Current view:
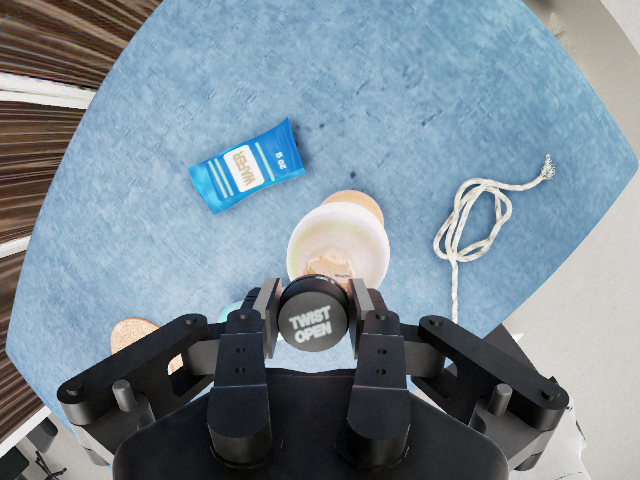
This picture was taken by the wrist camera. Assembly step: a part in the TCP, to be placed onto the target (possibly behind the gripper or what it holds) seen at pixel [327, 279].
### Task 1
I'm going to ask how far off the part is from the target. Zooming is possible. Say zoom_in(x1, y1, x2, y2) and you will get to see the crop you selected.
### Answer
zoom_in(260, 230, 390, 360)
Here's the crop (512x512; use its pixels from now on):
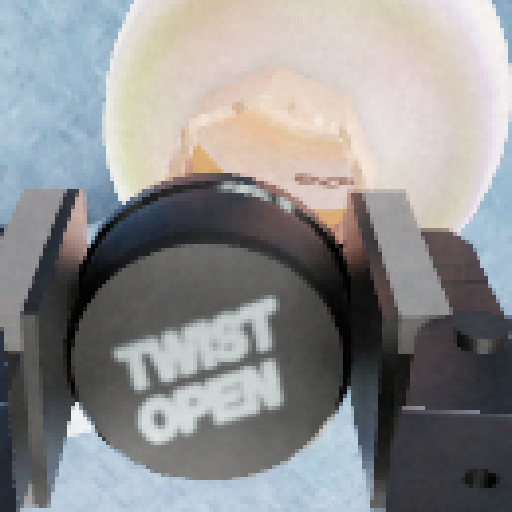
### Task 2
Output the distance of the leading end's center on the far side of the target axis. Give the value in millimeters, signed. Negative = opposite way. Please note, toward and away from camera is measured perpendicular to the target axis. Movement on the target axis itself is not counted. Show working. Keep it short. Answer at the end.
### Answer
Leading end at x=214, y=301, target at x=265, y=195
Gap along the axis ≈ 15.3 mm
Pushed straight on, it lands at x=231, y=253
Its miss has a component of 65.8 px away from the camera
Scale that way ≈ 7.19 px/mm
Offset = 65.8 / 7.19 = 9.2 mm
Answer: 9.2
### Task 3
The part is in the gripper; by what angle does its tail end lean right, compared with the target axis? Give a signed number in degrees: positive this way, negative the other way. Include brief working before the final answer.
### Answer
Leading end at x=214, y=301
10 mm back along its center line: x=212, y=339
If it were straight, that would be at x=201, y=338
The difference has a component of 11.3 px right
At about 8.95 px/mm, that's 11.3 / 8.95 = 1.3 mm
Its tail end leans asin(1.3 / 10) = 7° that way, so its leading end points left
Answer: 7
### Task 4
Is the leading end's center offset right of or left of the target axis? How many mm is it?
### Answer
1.7 mm left
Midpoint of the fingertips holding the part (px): x=214, y=285
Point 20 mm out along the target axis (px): x=246, y=255
